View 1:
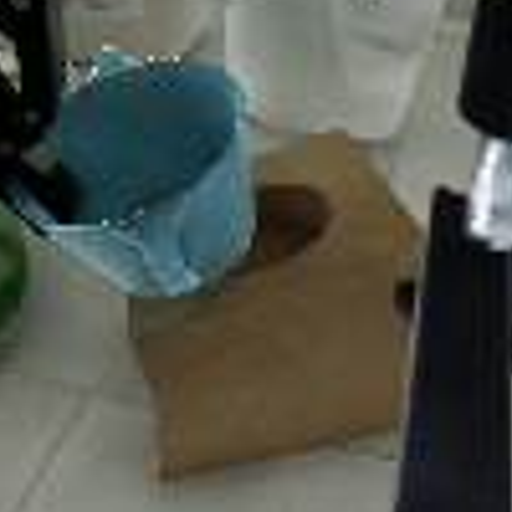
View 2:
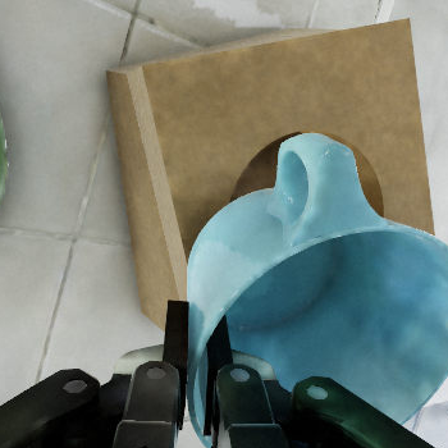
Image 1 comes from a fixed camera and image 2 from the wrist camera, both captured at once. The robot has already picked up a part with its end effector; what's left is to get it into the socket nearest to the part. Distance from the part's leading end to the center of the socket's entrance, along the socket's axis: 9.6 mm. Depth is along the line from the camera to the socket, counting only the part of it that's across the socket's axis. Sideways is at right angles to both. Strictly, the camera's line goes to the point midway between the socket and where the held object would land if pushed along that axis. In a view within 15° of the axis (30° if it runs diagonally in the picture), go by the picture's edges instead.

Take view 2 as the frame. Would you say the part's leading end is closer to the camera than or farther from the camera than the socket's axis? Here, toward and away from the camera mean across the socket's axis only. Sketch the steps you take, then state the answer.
View 2: leading end at (264, 259), socket at (309, 221)
View 1: leading end at (184, 237), socket at (249, 227)
Let g be the gap along the axis, d the offset away from view 2's camera, and s the offset downward in view 2
s ≈ 22.6 mm
In view 2 it looks -12.9 mm out along the axis: 0.52 g + 0.85 d - 0.08 s = -12.9
In view 1 it looks 5.2 mm out along the axis: 0.88 g - 0.27 d - 0.38 s = 5.2
Solving: g = 9.8 mm, d = -19.1 mm
=> Closer

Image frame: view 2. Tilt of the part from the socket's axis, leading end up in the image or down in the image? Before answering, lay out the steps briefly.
Leading end at (264, 259)
50 mm back along its center line: (318, 337)
If it were straight, that would be at (329, 294)
The difference has a component of 45.2 px down in the image
At about 3.02 px/mm, that's 45.2 / 3.02 = 15.0 mm
Its rear end leans asin(15.0 / 50) = 17° that way, so its leading end points up in the image
=> Up

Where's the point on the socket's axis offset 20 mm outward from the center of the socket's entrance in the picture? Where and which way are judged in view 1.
(237, 190)

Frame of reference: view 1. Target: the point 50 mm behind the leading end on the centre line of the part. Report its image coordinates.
(139, 161)

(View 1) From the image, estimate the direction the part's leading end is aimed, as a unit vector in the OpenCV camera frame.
[0.21, 0.71, 0.68]

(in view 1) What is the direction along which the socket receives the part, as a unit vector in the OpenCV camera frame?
[0.21, 0.89, 0.41]

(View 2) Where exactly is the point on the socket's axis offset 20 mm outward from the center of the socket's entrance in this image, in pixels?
(334, 229)

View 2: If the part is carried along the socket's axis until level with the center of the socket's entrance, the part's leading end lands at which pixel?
(255, 253)

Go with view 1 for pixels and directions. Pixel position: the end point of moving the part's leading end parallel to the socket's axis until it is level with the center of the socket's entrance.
(190, 255)

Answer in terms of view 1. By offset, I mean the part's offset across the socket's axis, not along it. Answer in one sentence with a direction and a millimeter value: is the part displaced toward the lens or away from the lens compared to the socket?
It is displaced 6.0 mm toward the lens.

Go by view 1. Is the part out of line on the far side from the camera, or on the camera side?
On the camera side, 6.0 mm.

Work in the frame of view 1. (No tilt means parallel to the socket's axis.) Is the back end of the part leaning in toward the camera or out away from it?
toward

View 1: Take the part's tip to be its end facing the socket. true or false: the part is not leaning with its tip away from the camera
false
